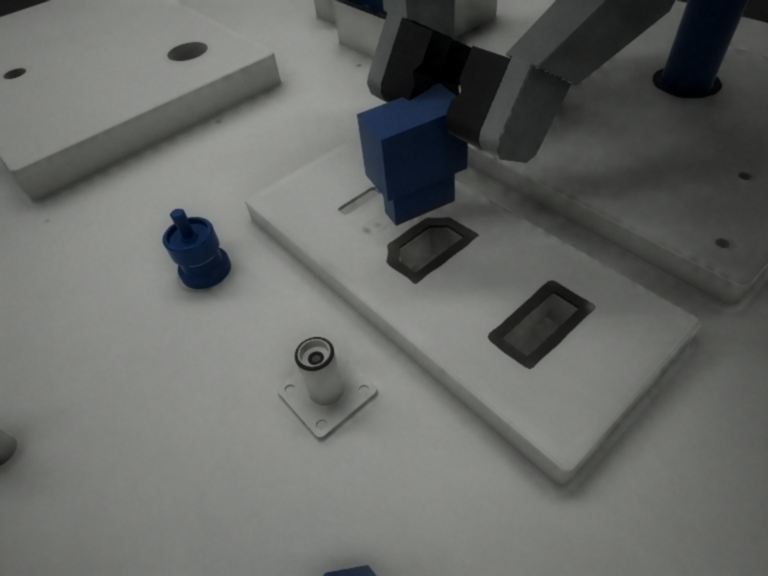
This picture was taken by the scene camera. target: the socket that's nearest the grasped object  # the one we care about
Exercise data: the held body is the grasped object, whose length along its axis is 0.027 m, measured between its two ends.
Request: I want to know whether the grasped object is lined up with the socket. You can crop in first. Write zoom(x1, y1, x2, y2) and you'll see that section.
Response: zoom(260, 40, 540, 320)
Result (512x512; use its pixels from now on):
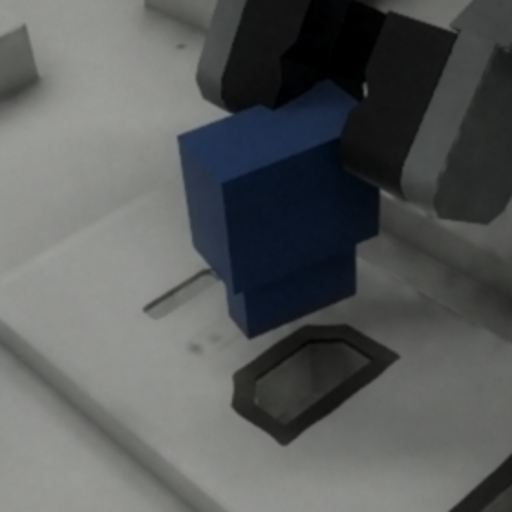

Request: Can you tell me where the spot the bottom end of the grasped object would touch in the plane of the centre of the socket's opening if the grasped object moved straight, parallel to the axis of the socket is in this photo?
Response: [291, 358]

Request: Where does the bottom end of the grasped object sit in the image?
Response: [289, 301]

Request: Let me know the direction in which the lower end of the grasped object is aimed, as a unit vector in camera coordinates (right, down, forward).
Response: [0.10, 0.64, 0.76]

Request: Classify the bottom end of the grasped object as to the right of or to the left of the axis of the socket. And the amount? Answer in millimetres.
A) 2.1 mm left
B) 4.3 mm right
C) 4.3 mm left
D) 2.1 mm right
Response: A

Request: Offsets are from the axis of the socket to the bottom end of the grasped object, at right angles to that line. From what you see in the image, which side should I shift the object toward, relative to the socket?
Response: The right

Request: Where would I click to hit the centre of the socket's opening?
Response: [306, 374]

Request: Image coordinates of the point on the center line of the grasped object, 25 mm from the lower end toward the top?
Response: [278, 141]

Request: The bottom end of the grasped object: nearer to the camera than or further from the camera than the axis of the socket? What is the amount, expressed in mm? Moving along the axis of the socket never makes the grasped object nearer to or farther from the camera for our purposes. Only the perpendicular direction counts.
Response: further, 3.5 mm

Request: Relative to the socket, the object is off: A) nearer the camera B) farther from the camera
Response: B

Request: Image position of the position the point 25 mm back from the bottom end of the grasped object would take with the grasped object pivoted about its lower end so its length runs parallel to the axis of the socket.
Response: [281, 141]
